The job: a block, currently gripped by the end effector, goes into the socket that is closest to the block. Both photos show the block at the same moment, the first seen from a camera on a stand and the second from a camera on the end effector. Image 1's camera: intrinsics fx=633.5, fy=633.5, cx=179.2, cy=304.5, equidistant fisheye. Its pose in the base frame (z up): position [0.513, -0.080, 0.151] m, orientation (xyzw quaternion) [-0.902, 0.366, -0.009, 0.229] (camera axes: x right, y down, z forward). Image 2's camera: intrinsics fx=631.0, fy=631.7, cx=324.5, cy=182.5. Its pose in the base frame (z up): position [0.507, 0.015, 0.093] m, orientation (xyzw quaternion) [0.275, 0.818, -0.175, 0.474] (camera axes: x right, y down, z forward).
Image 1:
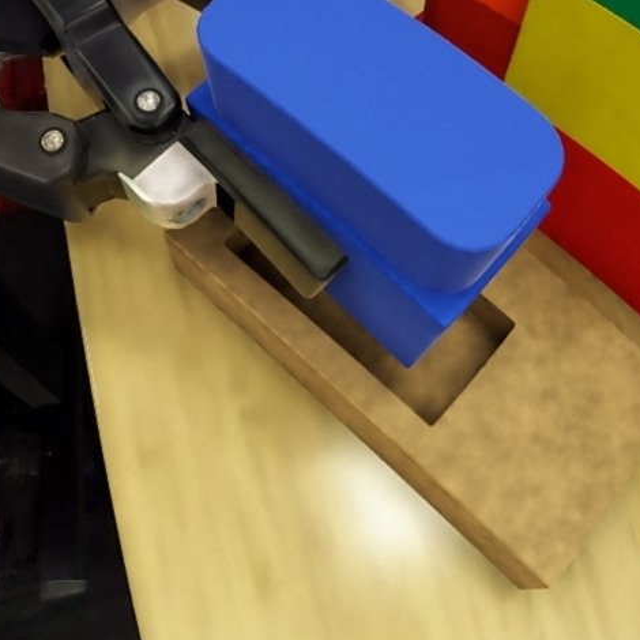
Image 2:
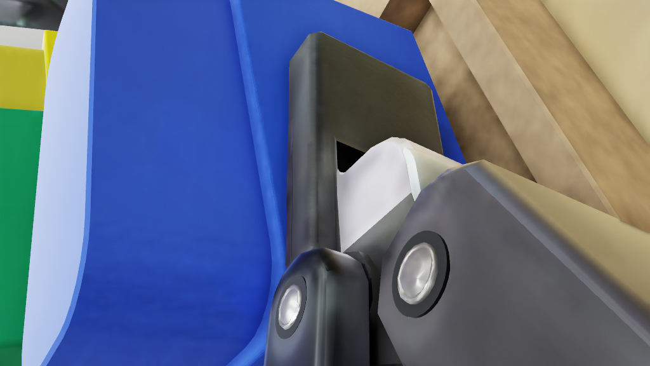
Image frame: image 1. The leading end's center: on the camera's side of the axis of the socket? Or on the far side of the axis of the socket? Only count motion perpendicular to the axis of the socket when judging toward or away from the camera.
far side

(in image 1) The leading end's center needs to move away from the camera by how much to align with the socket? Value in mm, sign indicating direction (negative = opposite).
-9.8

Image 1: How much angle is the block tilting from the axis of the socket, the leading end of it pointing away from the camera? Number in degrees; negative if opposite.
9

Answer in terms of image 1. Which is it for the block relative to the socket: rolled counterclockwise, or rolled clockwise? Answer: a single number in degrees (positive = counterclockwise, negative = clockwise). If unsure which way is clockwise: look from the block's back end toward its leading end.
-1

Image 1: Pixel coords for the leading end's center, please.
(352, 226)

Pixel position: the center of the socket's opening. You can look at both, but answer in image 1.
(369, 282)

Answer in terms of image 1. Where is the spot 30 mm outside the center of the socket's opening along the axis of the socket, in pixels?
(387, 211)

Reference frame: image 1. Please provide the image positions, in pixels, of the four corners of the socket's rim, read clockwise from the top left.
(221, 243), (313, 163), (517, 324), (431, 428)

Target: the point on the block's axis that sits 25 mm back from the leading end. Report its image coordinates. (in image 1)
(361, 177)

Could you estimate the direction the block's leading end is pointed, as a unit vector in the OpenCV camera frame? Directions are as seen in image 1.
[0.19, 0.27, 0.95]

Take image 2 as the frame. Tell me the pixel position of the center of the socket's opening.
(427, 147)

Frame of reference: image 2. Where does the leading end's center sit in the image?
(406, 210)

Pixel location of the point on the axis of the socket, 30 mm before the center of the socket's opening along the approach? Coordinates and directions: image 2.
(281, 137)

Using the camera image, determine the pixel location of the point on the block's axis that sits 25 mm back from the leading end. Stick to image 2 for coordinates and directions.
(283, 185)

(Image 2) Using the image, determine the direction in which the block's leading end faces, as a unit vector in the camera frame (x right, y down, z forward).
[0.83, 0.18, 0.52]

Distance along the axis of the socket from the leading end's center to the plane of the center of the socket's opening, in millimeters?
6.3 mm

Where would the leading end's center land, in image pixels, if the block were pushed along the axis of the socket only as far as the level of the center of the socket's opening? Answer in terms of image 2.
(434, 210)

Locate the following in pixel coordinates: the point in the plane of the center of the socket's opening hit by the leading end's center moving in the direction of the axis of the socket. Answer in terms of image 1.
(350, 240)
